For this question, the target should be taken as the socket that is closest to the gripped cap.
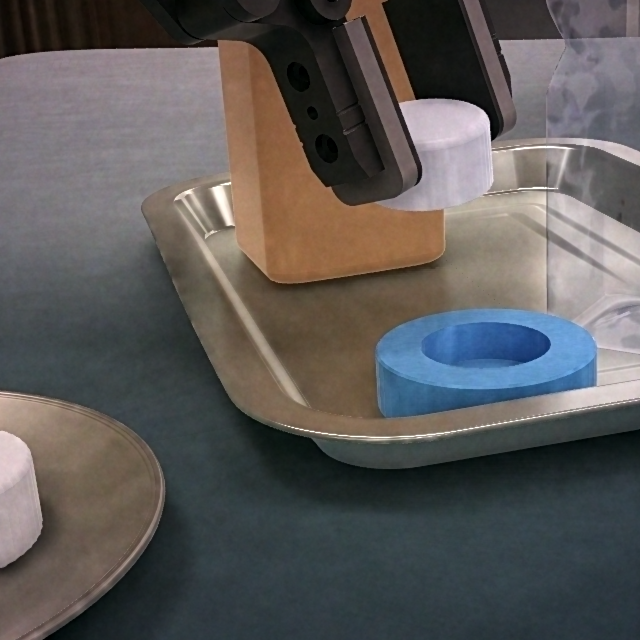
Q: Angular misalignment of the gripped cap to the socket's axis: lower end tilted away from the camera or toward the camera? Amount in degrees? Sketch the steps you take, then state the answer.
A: If it were straight, the gripped cap would be seen about 76° from end-on
It's seen about 67° from end-on
Its upper end leans 76 - 67 = 9° toward the camera, so its lower end points away from the camera
So: 9° away

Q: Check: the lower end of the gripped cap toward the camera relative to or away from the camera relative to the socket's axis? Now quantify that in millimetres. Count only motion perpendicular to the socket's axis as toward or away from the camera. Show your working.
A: Lower end at [428, 184], socket at [484, 344]
Gap along the axis ≈ 37.7 mm
Pushed straight in, it lands at [434, 339]
Its miss has a component of 6.3 px away from the camera
Scale that way ≈ 1.5 px/mm
Offset = 6.3 / 1.5 = 4.2 mm
So: 4.2 mm away

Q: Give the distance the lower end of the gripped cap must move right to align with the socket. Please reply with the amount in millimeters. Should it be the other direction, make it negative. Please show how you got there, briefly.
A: Lower end at [428, 184], socket at [484, 344]
Gap along the axis ≈ 37.7 mm
Pushed straight in, it lands at [434, 339]
Its miss has a component of 50.2 px left
Scale that way ≈ 4.26 px/mm
Offset = 50.2 / 4.26 = 11.8 mm
So: 11.8

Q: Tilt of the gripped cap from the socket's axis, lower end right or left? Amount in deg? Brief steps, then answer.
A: Lower end at [428, 184]
10 mm back along its center line: [425, 143]
If it were straight, that would be at [427, 141]
The difference has a component of 1.3 px left
At about 4.46 px/mm, that's 1.3 / 4.46 = 0.3 mm
Its upper end leans asin(0.3 / 10) = 2° that way, so its lower end points right
So: 2° right
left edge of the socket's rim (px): [419, 346]
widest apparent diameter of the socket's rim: 131 px
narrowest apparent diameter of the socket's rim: 46 px
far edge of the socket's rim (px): [483, 322]
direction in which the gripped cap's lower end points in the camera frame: [0.11, 0.87, 0.48]
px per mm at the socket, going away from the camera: 1.5
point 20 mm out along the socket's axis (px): [483, 262]
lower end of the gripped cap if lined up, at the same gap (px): [481, 187]
